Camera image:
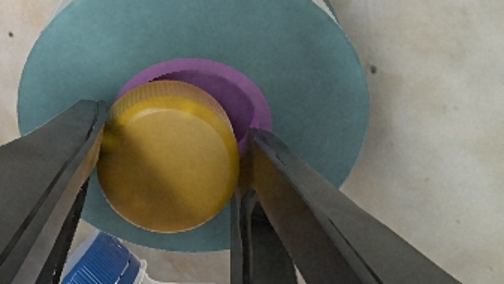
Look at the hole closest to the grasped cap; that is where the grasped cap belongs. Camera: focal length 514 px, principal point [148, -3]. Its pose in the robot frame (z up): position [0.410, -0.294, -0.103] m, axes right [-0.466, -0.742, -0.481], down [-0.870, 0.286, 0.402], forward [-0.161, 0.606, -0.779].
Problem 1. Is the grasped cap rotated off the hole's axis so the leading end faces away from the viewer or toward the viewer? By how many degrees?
15.4° away

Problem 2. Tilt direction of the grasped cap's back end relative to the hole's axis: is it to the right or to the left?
right

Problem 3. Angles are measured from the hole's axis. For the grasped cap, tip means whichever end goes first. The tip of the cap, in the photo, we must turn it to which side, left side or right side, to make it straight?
right

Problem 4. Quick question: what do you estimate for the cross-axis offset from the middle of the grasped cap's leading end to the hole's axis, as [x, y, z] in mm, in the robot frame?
[-1.9, -4.4, -2.3]

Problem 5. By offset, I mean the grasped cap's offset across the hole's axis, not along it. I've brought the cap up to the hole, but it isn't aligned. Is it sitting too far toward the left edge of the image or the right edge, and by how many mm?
The left edge, 5 mm

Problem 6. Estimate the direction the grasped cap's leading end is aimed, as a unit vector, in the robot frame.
[-0.04, 0.57, -0.82]

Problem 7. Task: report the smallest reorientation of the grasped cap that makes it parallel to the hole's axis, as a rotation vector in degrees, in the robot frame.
[-10, -10, -7]

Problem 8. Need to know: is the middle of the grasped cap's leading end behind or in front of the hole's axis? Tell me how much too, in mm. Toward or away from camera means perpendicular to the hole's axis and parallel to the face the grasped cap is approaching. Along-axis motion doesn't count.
1 mm behind
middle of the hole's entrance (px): [189, 128]
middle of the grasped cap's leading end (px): [166, 145]
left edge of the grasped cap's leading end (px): [98, 146]
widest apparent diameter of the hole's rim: 135 px
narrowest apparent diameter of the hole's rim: 110 px
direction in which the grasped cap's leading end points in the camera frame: [-0.01, -0.14, 0.99]
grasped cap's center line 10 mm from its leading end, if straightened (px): [165, 178]
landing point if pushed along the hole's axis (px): [166, 130]
